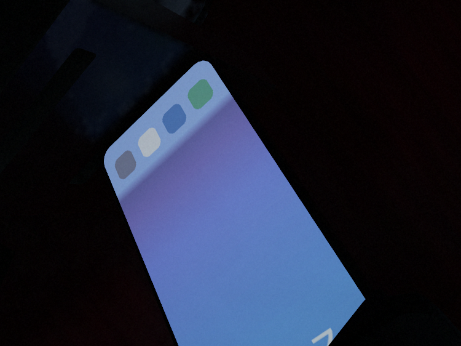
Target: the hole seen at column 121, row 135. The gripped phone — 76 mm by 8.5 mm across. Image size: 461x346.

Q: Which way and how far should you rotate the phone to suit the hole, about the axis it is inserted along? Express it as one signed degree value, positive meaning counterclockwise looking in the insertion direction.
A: +5°

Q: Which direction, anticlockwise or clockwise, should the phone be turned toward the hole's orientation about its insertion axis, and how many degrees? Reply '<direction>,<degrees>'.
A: anticlockwise,5

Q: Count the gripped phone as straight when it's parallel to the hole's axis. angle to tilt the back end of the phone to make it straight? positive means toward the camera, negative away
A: -11°

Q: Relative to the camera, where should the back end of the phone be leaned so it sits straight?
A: Away from the camera

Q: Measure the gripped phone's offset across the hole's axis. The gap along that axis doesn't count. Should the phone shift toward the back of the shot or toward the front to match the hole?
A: Toward the back

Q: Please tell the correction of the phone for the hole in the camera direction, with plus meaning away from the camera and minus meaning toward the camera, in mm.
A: +11.8 mm

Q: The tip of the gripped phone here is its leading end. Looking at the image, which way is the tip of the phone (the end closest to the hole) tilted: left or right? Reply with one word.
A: right

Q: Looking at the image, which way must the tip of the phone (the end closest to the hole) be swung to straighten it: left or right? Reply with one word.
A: left

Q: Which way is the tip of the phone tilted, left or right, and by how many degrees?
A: Right, 5 degrees

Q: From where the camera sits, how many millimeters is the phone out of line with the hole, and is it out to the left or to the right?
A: 20.6 mm, to the right

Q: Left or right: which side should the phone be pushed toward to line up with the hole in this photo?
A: left

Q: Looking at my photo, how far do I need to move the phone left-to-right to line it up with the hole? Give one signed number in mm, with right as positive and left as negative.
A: -20.6 mm
